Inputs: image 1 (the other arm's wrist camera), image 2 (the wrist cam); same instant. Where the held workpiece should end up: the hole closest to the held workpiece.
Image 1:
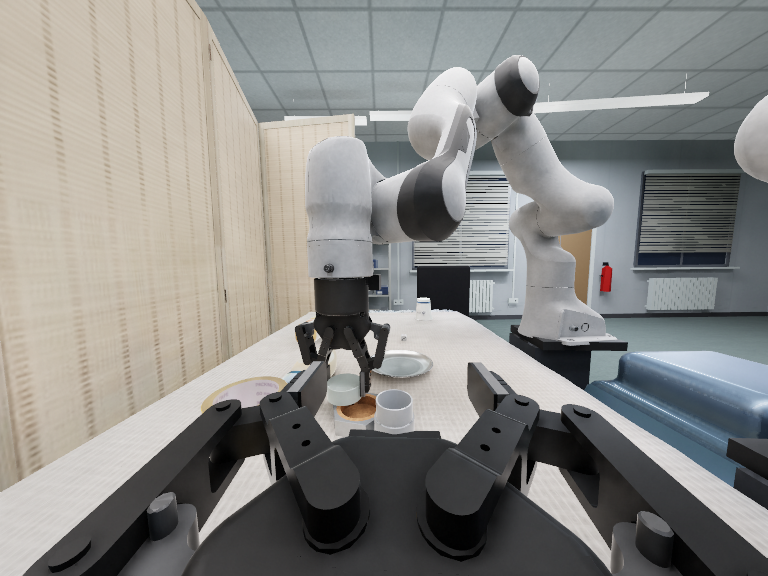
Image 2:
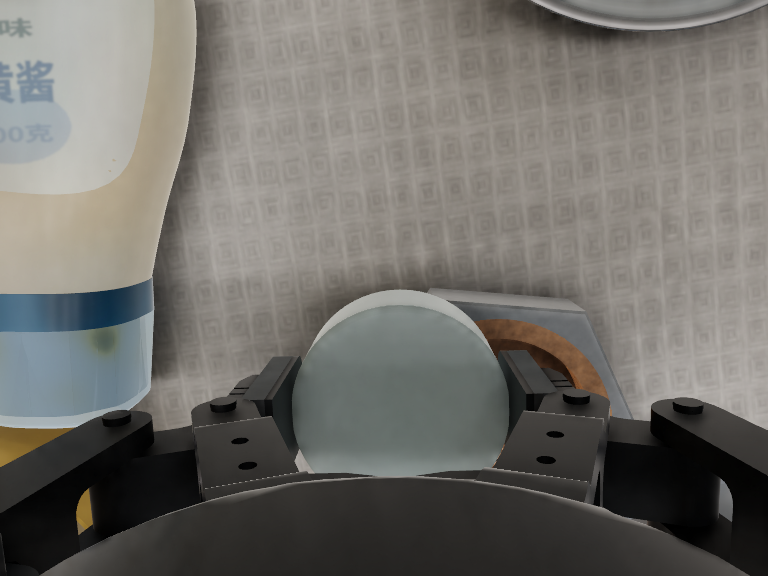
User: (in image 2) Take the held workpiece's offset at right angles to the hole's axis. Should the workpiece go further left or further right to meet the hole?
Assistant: right
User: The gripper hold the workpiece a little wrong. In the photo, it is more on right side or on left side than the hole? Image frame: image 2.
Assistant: Left side
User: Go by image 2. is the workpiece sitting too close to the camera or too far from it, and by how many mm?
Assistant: too close to the camera, 20.3 mm
